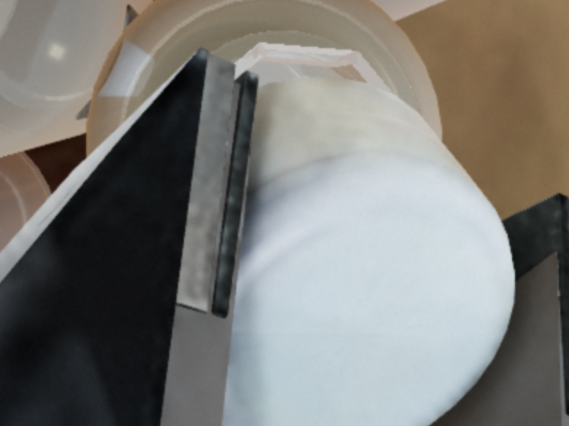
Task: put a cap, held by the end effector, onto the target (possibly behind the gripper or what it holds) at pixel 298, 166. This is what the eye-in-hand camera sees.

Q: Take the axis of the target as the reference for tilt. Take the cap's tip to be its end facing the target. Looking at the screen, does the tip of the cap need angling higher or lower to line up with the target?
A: Lower
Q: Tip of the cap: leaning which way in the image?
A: Left
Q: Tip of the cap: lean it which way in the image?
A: Right
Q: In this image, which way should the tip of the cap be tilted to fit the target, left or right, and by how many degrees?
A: Right, 12.5 degrees
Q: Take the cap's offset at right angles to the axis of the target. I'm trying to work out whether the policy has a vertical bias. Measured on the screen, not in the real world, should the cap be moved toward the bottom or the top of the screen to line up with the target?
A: Top
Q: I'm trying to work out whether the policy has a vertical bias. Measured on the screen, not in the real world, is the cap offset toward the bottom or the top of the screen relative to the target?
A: Bottom
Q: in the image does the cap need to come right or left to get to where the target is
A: right
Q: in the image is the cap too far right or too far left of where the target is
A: too far left
